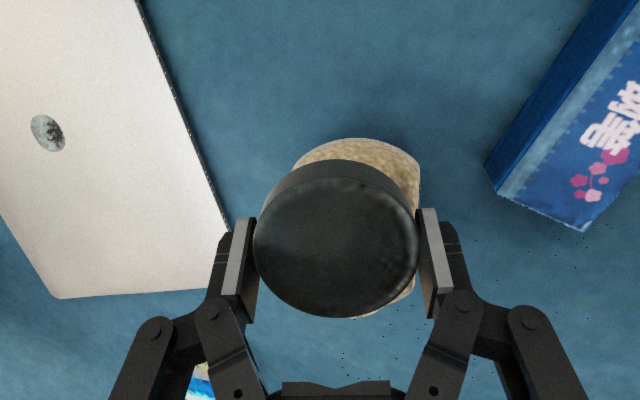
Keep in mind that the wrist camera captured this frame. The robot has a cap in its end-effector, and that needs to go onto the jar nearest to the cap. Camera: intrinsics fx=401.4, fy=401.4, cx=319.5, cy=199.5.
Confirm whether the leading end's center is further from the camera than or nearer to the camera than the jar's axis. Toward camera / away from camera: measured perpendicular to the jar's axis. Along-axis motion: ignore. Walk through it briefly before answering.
Leading end at (336, 230), jar at (339, 274)
Gap along the axis ≈ 7.5 mm
Pushed straight on, it lands at (339, 221)
Its miss has a component of 49.7 px nearer to the camera
Scale that way ≈ 1.77 px/mm
Offset = 49.7 / 1.77 = 28.1 mm
So: Nearer

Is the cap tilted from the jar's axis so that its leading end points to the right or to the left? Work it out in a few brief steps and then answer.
Leading end at (336, 230)
10 mm back along its center line: (335, 243)
If it were straight, that would be at (331, 242)
The difference has a component of 4.6 px to the right
At about 2.46 px/mm, that's 4.6 / 2.46 = 1.9 mm
Its tail end leans asin(1.9 / 10) = 11° that way, so its leading end points to the left
So: Left

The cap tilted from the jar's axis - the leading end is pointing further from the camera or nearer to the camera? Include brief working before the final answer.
Leading end at (336, 230)
10 mm back along its center line: (335, 243)
If it were straight, that would be at (331, 242)
The difference has a component of 1.2 px nearer to the camera
At about 2.02 px/mm, that's 1.2 / 2.02 = 0.6 mm
Its tail end leans asin(0.6 / 10) = 3° that way, so its leading end points further from the camera
So: Further

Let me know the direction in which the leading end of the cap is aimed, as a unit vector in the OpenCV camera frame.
[0.05, -0.45, 0.89]

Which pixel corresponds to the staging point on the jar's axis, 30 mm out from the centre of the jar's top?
(324, 318)
